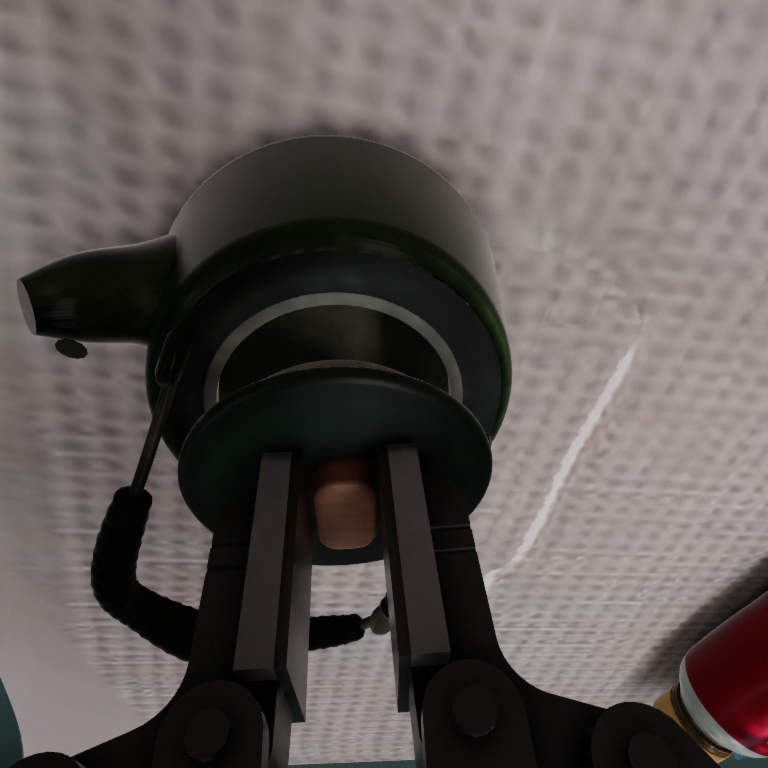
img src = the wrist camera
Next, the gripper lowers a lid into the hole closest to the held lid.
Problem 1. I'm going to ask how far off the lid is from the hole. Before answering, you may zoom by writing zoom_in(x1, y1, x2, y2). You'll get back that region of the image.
zoom_in(80, 240, 510, 670)
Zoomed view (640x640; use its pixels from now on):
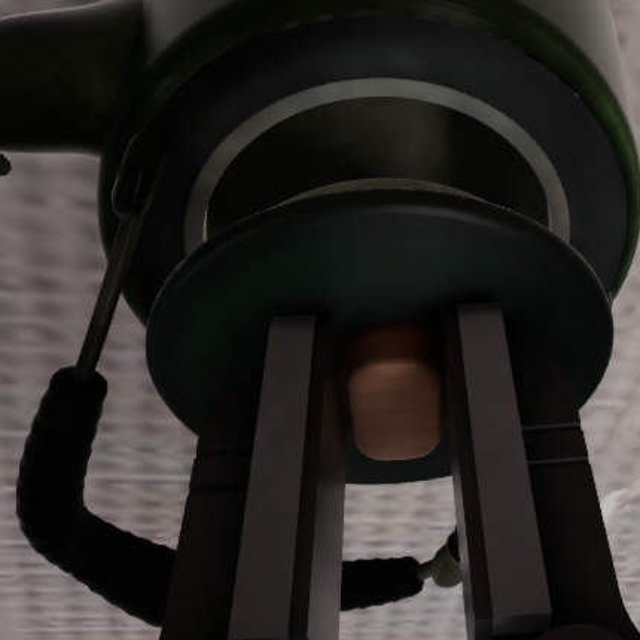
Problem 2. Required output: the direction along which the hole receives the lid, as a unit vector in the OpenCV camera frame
[-0.09, -0.58, 0.81]
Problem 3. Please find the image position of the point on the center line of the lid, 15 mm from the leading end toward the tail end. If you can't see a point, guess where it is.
(386, 383)
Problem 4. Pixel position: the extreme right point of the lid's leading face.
(544, 290)
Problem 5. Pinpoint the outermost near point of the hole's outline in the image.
(375, 96)
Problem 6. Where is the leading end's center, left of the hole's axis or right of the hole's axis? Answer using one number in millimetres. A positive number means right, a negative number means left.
0
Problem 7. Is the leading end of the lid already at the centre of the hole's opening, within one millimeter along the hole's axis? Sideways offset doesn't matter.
no
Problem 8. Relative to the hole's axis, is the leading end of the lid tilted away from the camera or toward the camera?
toward
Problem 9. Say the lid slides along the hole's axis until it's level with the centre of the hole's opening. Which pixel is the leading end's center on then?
(382, 252)
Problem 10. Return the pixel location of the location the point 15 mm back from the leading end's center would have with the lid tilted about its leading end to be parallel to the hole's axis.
(387, 372)
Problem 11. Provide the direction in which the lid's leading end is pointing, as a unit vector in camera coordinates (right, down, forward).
[-0.08, -0.69, 0.72]
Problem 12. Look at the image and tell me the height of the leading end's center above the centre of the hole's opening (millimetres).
11
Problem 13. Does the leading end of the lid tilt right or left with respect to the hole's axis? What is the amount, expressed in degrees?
1° right
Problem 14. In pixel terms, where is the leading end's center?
(384, 296)
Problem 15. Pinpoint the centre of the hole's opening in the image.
(381, 253)
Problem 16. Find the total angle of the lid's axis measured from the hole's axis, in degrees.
8
